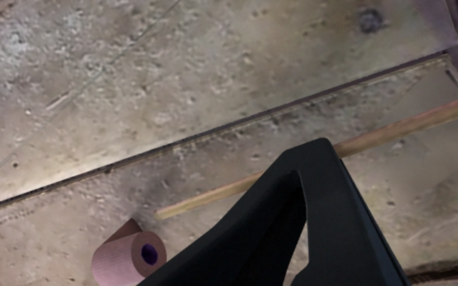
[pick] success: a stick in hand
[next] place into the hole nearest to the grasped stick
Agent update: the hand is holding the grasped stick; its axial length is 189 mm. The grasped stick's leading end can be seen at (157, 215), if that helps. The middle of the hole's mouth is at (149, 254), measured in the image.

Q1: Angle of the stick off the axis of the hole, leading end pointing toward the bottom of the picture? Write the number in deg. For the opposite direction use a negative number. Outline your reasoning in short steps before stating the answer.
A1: Leading end at (157, 215)
50 mm back along its center line: (274, 173)
If it were straight, that would be at (274, 173)
The difference has a component of 0.1 px toward the top of the picture
At about 3.37 px/mm, that's 0.1 / 3.37 = 0.0 mm
Its tail end leans asin(0.0 / 50) = 0° that way
So: 0
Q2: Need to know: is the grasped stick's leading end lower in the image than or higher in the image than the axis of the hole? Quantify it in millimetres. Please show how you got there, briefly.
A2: Leading end at (157, 215), hole at (149, 254)
Gap along the axis ≈ 1.1 mm
Pushed straight in, it lands at (155, 215)
Its miss has a component of 35.1 px toward the top of the picture
Scale that way ≈ 2.89 px/mm
Offset = 35.1 / 2.89 = 12.1 mm
So: Higher, 12.1 mm
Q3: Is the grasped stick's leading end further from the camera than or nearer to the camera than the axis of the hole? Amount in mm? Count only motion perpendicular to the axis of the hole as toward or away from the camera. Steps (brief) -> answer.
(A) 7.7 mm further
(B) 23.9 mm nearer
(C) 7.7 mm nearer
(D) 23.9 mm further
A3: Leading end at (157, 215), hole at (149, 254)
Gap along the axis ≈ 1.1 mm
Pushed straight in, it lands at (155, 215)
Its miss has a component of 16.1 px further from the camera
Scale that way ≈ 2.08 px/mm
Offset = 16.1 / 2.08 = 7.7 mm
So: A
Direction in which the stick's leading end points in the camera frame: [-0.78, 0.33, 0.53]
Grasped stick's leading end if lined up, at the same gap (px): (151, 253)
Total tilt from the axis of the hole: 0°
